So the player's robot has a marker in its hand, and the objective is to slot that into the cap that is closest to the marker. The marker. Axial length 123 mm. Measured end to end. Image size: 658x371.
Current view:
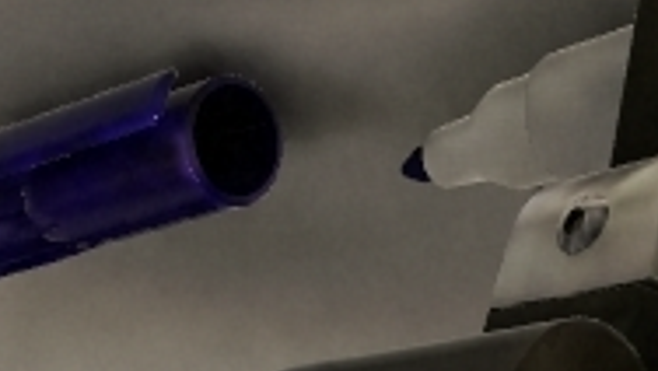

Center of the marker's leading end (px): [404, 170]
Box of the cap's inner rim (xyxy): [193, 84, 277, 196]
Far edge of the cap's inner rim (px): [275, 130]
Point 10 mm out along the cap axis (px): [306, 118]
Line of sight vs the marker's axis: 41°
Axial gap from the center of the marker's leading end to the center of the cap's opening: 1.25 cm
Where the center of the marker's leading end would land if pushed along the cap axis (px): [322, 193]
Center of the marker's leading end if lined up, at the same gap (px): [324, 113]
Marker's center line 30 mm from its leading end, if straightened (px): [619, 111]

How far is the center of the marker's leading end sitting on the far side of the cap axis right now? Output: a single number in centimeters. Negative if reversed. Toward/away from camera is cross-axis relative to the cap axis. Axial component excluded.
+1.24

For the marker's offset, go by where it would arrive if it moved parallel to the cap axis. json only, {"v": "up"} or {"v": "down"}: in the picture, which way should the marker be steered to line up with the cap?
{"v": "up"}

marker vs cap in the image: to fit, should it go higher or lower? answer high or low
high

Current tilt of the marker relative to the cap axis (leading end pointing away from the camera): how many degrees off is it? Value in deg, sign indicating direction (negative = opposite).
+14

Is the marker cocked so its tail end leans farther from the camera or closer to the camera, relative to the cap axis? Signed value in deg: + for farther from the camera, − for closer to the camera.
-14
